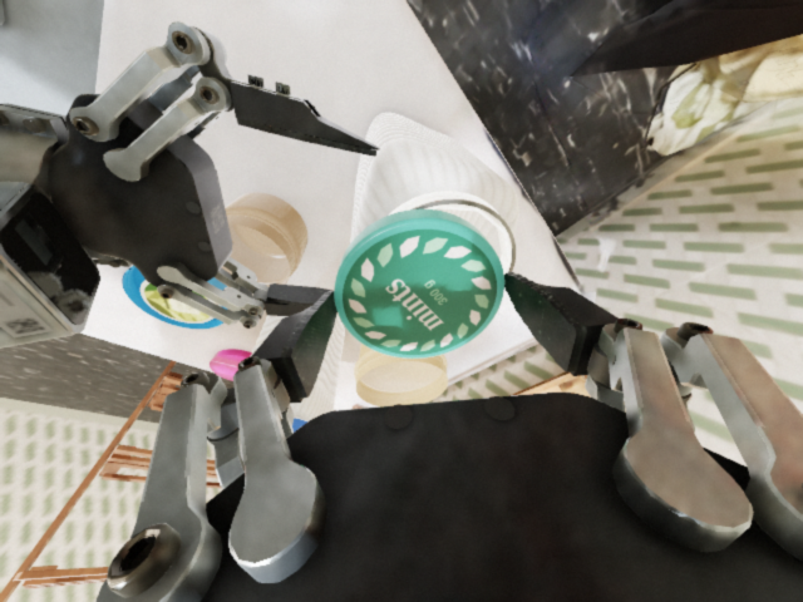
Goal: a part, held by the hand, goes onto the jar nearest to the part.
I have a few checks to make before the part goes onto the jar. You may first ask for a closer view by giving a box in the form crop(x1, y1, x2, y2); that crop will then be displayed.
crop(270, 120, 580, 430)
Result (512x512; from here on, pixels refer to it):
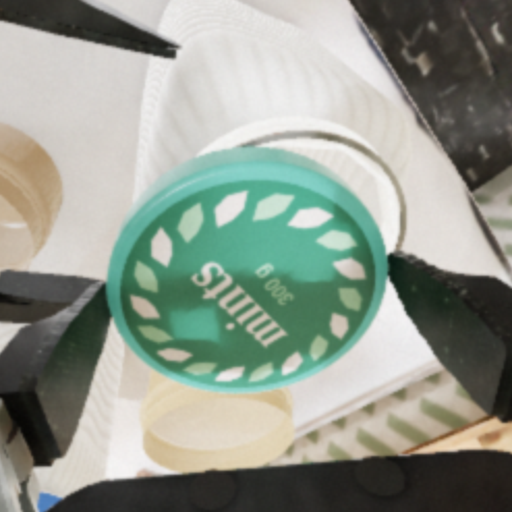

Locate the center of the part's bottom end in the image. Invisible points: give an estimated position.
(244, 280)

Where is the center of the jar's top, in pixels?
(283, 255)

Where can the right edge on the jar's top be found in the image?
(408, 220)

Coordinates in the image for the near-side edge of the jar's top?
(256, 137)

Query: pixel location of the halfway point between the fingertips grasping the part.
(243, 272)

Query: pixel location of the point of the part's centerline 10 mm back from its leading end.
(247, 297)

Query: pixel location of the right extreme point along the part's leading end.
(375, 244)

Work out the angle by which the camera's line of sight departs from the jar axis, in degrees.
38.6°

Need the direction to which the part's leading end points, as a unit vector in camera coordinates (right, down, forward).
[-0.05, -0.59, 0.80]

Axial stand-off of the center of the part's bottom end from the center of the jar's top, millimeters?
8.5 mm

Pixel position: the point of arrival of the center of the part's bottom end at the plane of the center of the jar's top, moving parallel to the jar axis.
(241, 265)

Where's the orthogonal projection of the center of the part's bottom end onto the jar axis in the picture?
(288, 270)

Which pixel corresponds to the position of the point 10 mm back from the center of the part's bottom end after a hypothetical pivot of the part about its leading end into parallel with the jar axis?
(248, 300)

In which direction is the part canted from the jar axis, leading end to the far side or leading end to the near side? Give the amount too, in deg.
far side, 6.1°
